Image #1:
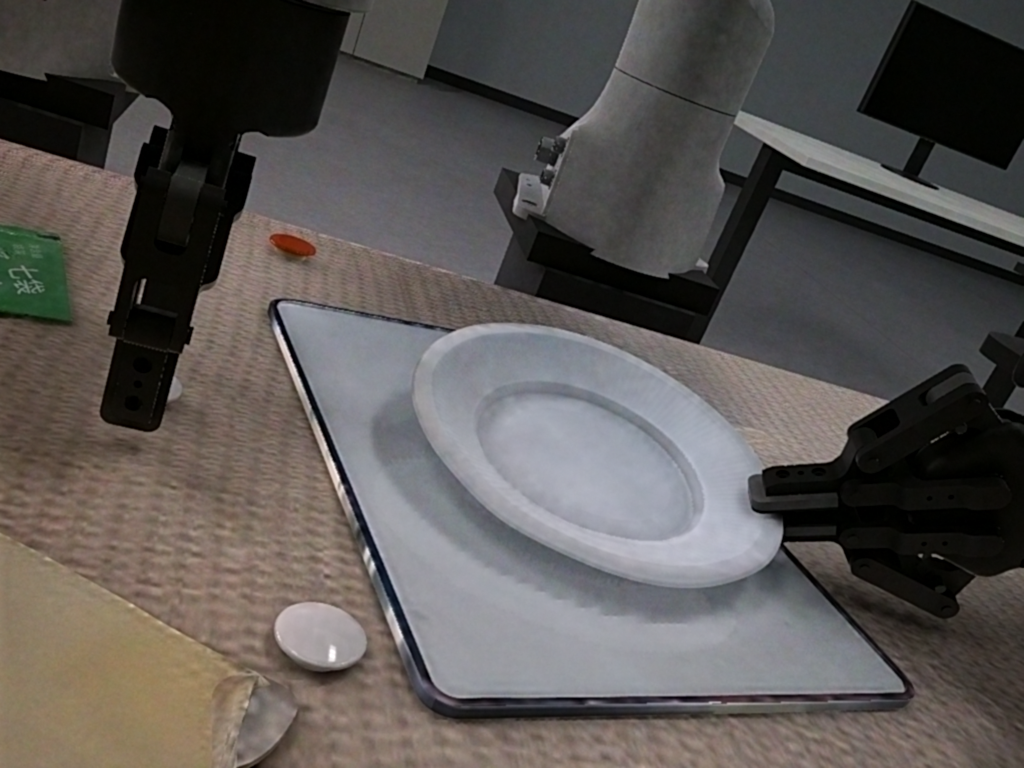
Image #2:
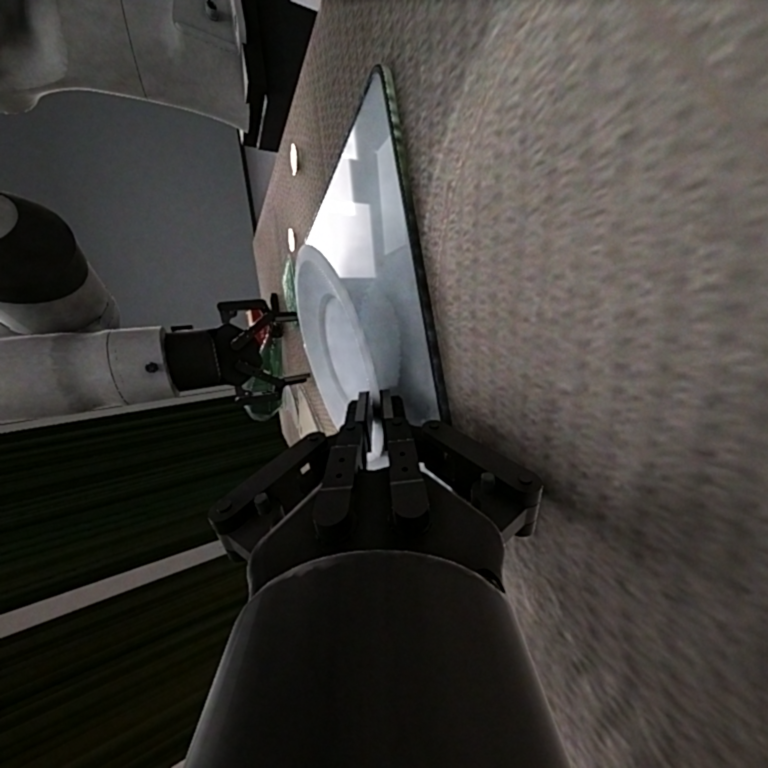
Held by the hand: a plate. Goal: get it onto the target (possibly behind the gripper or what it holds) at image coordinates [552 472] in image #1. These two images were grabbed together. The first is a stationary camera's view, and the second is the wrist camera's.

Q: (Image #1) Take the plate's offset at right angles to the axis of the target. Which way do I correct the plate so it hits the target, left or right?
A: left

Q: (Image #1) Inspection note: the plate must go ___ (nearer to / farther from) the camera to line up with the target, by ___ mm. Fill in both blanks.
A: Farther from, 6 mm

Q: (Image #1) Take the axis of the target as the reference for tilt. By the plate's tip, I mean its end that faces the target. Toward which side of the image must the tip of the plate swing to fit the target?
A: Right

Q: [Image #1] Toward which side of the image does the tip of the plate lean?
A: Left

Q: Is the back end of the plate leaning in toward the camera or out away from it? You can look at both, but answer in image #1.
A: toward
